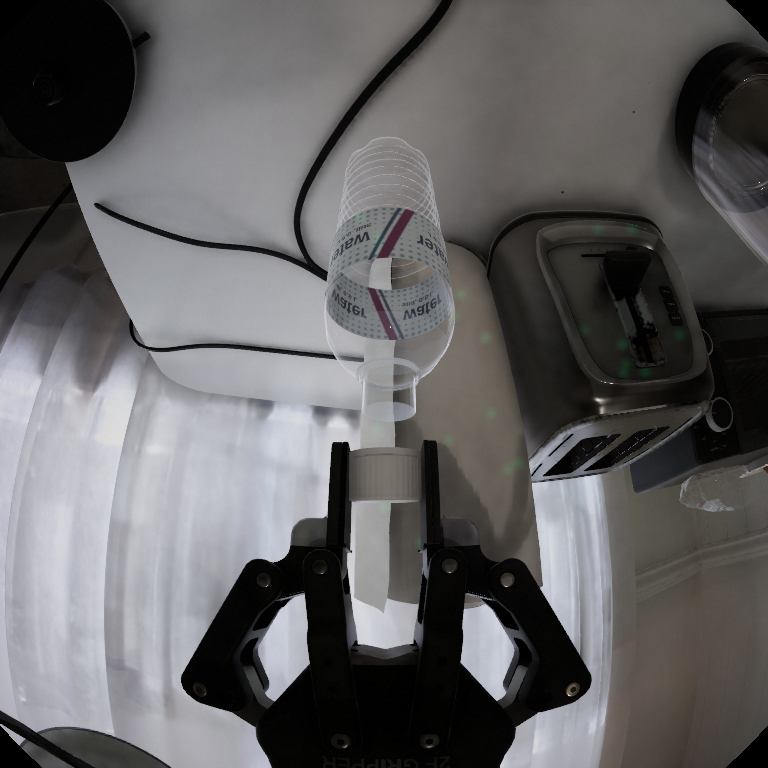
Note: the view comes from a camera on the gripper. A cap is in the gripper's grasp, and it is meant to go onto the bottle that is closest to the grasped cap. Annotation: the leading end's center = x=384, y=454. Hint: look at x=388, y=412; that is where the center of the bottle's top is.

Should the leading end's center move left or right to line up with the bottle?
right
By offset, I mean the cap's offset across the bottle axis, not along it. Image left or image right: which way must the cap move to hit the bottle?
Image right
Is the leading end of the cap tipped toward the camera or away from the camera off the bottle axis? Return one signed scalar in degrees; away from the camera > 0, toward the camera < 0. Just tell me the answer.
-5.1
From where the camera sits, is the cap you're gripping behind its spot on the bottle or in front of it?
In front
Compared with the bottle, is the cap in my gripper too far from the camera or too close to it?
It's too close to the camera.
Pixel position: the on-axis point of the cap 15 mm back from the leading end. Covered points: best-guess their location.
x=385, y=493
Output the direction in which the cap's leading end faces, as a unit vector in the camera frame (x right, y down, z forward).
[-0.01, -0.93, 0.37]
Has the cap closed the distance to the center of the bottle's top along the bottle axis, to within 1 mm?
no
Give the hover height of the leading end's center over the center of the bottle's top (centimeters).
1.92 cm
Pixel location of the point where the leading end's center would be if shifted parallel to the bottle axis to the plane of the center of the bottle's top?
x=384, y=407
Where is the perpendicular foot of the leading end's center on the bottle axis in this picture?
x=388, y=457
